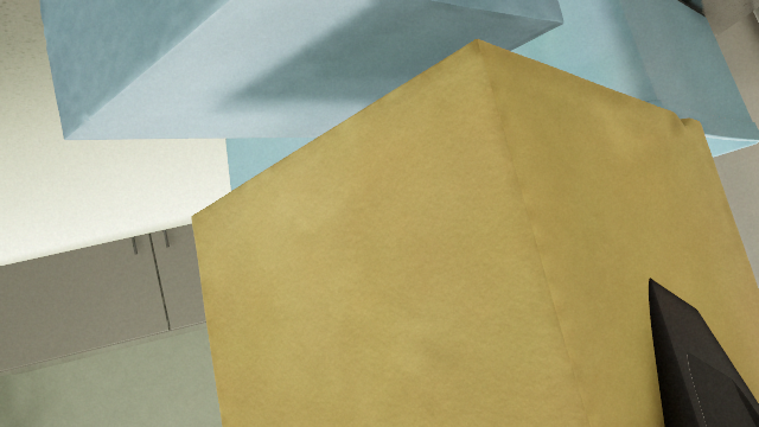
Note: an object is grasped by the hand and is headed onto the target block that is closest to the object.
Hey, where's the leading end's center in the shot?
(450, 167)

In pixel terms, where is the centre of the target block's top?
(318, 81)

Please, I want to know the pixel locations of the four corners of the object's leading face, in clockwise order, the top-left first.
(190, 215), (475, 31), (701, 120), (437, 236)

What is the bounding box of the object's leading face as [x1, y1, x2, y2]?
[190, 31, 701, 236]

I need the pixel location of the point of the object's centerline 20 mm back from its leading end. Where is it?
(478, 286)

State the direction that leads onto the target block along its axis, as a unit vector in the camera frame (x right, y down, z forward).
[-0.24, -0.96, 0.13]

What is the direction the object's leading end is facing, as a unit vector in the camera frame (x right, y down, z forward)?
[-0.19, -0.94, 0.29]

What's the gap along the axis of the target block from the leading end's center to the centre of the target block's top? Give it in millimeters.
20 mm

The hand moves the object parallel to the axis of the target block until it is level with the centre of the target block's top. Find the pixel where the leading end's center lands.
(419, 51)

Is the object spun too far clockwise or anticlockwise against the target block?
clockwise

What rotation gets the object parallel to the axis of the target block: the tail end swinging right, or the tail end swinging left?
Right

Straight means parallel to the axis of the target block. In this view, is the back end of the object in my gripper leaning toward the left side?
Yes

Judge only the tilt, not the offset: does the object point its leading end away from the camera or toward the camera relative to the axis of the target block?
Away

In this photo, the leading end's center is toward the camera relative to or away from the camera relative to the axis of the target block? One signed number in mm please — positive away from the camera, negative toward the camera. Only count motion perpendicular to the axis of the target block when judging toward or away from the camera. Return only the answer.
-2

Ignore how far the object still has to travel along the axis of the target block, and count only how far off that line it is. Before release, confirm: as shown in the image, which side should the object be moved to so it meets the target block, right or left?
Left

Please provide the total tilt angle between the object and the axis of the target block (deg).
10°
